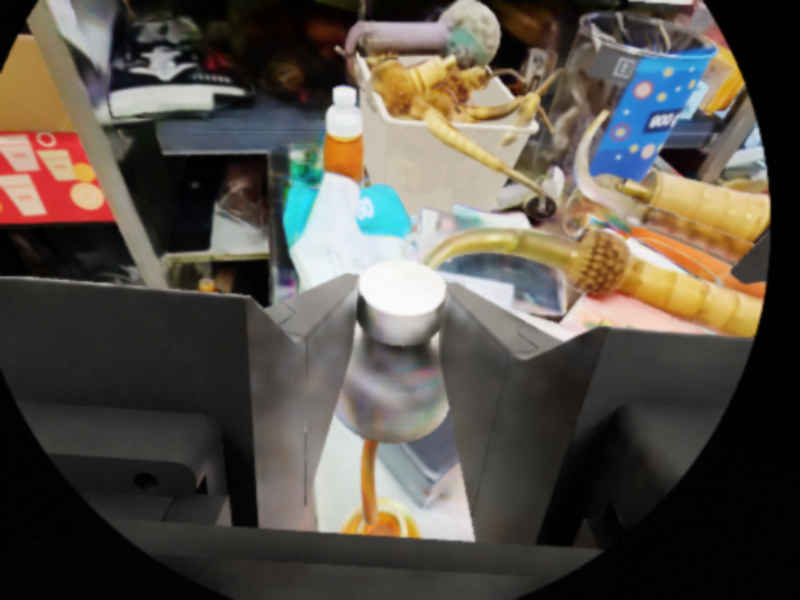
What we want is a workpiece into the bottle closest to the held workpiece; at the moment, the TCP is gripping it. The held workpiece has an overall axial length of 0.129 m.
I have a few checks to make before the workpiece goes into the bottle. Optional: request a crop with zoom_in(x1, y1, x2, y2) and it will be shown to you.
zoom_in(270, 440, 430, 600)
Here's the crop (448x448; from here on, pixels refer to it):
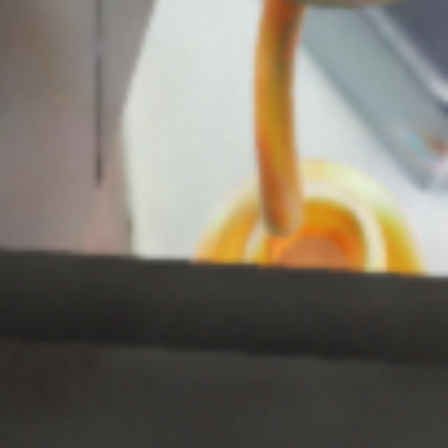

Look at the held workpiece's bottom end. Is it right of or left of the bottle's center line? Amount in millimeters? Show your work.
Lower end at (282, 218), bottle at (319, 247)
Gap along the axis ≈ 5.0 mm
Pushed straight in, it lands at (280, 229)
Its miss has a component of 41.7 px left
Scale that way ≈ 6.41 px/mm
Offset = 41.7 / 6.41 = 6.5 mm
Final answer: 6.5 mm left

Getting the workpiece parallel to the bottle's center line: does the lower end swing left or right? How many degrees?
1° left

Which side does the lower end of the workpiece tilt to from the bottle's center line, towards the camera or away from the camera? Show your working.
If it were straight, the workpiece would be seen about 17° from end-on
It's seen about 24° from end-on
Its rear end leans 24 - 17 = 7° away from the camera, so its lower end points towards the camera
Final answer: towards

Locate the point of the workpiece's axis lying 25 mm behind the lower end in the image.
(291, 138)

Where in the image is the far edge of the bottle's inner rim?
(328, 198)

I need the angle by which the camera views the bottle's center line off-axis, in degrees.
17

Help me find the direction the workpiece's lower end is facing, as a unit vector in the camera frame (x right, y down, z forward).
[-0.09, 0.77, 0.64]

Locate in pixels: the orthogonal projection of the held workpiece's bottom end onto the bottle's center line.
(321, 236)

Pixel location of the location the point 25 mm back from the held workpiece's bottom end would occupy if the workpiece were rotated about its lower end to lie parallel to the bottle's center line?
(291, 159)
